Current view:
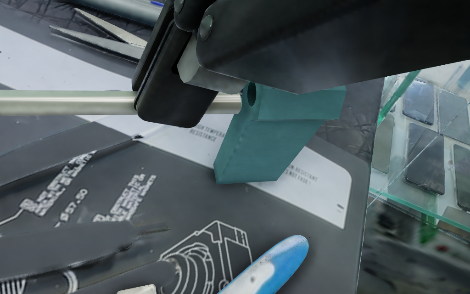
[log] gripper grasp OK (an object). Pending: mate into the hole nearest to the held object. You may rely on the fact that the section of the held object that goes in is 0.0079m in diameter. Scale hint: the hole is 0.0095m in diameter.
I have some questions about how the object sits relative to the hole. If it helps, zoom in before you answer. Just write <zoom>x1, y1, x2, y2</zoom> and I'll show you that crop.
<zoom>190, 50, 290, 150</zoom>
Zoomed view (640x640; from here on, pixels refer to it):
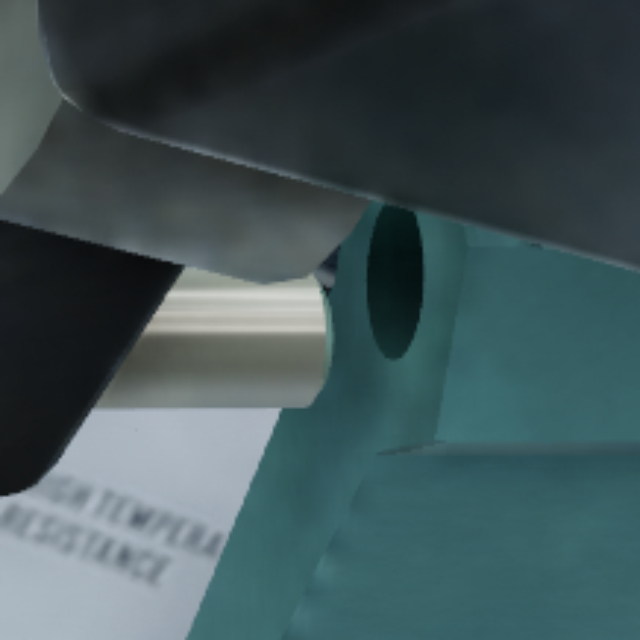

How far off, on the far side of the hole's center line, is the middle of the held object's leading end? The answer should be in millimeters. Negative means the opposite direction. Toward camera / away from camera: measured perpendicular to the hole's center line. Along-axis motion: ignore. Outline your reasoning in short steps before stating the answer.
Leading end at (316, 338), hole at (394, 278)
Gap along the axis ≈ 5.1 mm
Pushed straight in, it lands at (399, 339)
Its miss has a component of 6.5 px to the near side
Scale that way ≈ 6.07 px/mm
Offset = 6.5 / 6.07 = 1.1 mm
Answer: -1.1

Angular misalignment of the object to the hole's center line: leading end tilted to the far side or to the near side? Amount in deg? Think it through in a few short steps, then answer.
If it were straight, the object would be seen about 71° from end-on
It's seen about 72° from end-on
Its back end leans 72 - 71 = 1° to the far side, so its leading end points to the near side
Answer: near side, 1 degree
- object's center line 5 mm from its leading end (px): (232, 338)
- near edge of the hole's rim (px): (424, 277)
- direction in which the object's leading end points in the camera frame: [0.95, -0.03, 0.30]
